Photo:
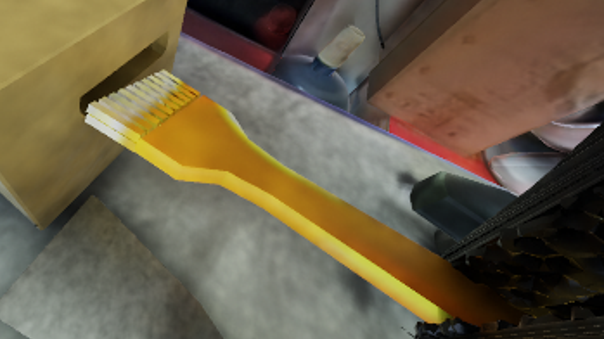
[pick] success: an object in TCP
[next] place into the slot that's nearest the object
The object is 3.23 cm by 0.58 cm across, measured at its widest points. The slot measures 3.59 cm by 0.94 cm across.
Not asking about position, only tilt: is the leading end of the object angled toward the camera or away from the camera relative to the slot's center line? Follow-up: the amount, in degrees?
3° away
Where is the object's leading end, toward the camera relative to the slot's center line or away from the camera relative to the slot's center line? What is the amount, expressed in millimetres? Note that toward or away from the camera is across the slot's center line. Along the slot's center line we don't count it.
0.5 mm toward
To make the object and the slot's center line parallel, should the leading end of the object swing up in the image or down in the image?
Up
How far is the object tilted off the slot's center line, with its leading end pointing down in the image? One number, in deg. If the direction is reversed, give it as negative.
2
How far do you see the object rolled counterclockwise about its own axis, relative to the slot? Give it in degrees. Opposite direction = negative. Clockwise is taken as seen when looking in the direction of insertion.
-20
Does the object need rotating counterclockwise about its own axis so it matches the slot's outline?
Yes
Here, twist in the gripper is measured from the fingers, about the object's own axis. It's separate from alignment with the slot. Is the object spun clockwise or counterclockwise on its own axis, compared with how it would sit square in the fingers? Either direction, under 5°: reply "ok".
Clockwise
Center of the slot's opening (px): [129, 71]
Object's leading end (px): [129, 92]
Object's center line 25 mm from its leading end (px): [207, 142]
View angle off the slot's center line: 64°
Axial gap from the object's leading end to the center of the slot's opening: 3.8 mm
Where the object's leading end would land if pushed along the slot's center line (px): [119, 85]
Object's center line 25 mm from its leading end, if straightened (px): [206, 146]
